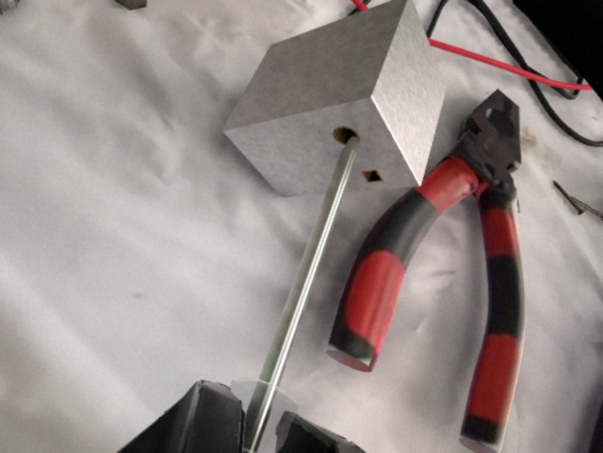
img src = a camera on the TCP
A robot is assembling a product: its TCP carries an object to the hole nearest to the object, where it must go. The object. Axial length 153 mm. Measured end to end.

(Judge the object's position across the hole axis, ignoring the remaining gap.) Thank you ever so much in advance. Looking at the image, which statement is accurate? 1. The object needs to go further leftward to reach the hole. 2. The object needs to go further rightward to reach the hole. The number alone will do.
1
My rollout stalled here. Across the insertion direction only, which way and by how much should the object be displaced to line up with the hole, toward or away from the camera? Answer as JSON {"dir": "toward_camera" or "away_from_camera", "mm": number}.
{"dir": "away_from_camera", "mm": 3}
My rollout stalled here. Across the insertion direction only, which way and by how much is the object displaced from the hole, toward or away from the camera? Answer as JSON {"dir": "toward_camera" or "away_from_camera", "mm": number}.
{"dir": "toward_camera", "mm": 3}
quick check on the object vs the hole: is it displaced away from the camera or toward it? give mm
toward the camera, 3 mm
